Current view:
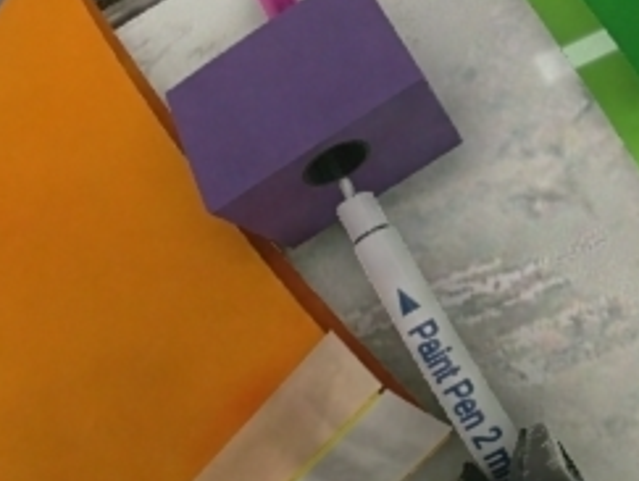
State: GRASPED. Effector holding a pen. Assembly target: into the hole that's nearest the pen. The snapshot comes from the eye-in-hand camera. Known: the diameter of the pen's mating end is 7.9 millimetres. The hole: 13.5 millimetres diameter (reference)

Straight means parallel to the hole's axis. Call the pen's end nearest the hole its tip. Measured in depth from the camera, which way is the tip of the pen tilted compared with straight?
Toward the camera
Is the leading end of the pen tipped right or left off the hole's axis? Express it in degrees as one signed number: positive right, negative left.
-0.2
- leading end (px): [342, 179]
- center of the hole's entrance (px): [337, 163]
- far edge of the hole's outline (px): [343, 176]
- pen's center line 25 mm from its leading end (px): [401, 287]
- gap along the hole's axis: 4 mm
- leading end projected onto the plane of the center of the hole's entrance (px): [334, 164]
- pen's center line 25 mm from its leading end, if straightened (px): [400, 285]
